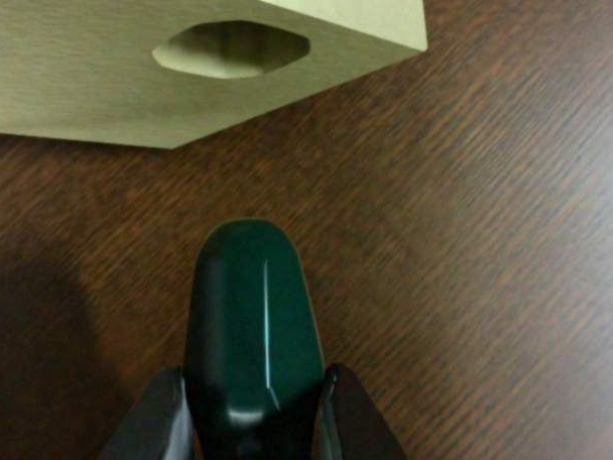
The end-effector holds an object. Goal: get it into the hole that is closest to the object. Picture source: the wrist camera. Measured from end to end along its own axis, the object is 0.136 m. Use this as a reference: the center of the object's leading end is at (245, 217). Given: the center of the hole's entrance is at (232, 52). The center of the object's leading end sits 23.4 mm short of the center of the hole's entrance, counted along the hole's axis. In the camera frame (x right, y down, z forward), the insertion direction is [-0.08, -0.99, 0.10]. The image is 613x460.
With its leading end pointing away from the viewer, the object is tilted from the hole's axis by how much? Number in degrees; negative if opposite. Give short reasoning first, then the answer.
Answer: If it were straight, the object would be seen about 84° from end-on
It's seen about 89° from end-on
Its rear end leans 89 - 84 = 5° away from the viewer, so its leading end points toward the viewer
So: -5
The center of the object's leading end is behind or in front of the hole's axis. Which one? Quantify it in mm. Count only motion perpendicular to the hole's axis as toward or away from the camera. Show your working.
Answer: Leading end at (245, 217), hole at (232, 52)
Gap along the axis ≈ 23.4 mm
Pushed straight in, it lands at (234, 63)
Its miss has a component of 10.8 px away from the viewer
Scale that way ≈ 2.4 px/mm
Offset = 10.8 / 2.4 = 4.5 mm
So: Behind, 4.5 mm
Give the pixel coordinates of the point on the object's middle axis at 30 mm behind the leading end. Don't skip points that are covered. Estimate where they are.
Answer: (257, 421)
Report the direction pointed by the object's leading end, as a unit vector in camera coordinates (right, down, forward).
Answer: [-0.06, -1.00, 0.01]
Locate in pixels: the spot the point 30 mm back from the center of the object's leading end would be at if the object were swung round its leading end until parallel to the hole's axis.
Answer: (261, 425)
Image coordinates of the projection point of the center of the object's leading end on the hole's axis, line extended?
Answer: (245, 214)
